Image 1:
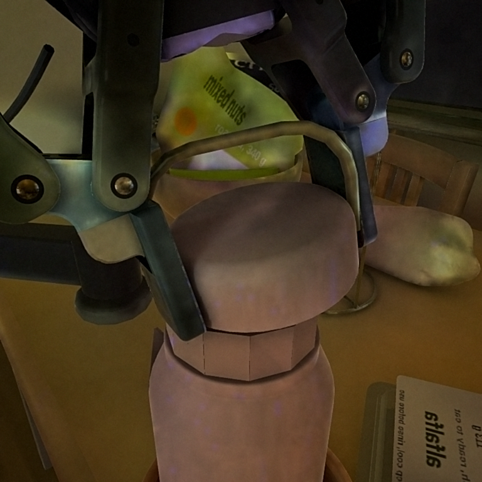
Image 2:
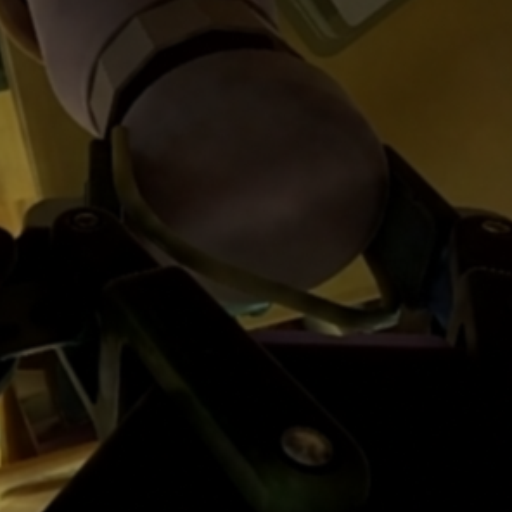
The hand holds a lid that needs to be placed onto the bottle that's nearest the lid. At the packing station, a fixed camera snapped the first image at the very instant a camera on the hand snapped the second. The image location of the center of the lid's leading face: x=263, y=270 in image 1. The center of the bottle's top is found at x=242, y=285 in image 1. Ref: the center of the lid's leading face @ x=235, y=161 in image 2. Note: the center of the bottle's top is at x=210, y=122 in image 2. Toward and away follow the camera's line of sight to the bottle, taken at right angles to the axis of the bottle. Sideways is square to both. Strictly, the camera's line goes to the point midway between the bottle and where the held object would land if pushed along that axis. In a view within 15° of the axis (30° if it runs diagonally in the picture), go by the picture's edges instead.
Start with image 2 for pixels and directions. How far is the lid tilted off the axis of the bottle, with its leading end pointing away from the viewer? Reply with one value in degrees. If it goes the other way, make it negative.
+9
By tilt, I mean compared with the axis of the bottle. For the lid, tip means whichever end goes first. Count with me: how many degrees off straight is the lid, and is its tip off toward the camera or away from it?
9 degrees, away from the camera.
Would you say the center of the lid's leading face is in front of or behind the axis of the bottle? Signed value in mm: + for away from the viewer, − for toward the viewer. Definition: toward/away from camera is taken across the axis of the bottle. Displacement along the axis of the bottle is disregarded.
+7.9
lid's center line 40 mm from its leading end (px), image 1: x=239, y=152
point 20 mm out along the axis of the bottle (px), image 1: x=242, y=232
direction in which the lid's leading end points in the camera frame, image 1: [0.19, 0.86, 0.48]
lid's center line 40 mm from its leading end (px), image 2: x=275, y=279
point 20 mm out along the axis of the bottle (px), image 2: x=240, y=171
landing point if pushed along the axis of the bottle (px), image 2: x=223, y=142
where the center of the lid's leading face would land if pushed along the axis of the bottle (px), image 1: x=263, y=291
